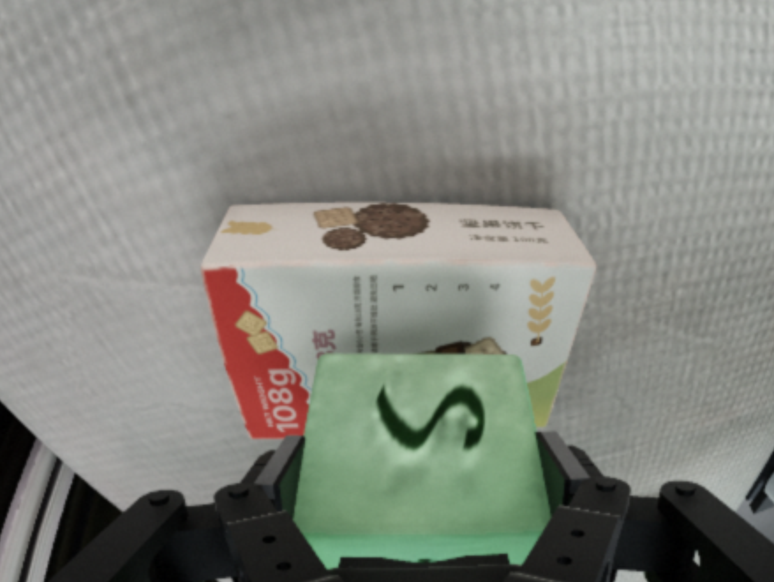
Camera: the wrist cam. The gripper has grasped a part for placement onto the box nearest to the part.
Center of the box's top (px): (402, 364)
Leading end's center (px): (421, 415)
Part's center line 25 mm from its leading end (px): (422, 468)
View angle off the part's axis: 50°
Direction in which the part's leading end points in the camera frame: [-0.04, -0.68, 0.74]
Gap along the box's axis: 23.6 mm
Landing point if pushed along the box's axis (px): (416, 372)
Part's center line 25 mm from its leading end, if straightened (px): (427, 469)

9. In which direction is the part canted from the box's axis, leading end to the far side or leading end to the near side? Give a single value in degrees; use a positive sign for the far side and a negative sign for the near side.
1

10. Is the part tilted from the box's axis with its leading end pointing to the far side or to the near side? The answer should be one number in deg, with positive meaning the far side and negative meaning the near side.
1

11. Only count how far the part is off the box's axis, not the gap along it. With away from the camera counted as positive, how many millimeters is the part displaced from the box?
5.7 mm

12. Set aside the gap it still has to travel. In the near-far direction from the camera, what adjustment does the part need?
Move it nearer the camera.

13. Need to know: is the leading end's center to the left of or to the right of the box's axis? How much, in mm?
5.5 mm right

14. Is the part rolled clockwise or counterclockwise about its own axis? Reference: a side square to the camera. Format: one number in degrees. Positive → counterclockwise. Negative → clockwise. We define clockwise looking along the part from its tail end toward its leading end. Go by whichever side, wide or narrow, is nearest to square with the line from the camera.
-1

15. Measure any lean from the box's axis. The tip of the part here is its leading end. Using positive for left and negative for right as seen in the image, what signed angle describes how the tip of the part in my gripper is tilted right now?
-5°

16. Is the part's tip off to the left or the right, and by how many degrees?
The right, 5°
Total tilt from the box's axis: 5°
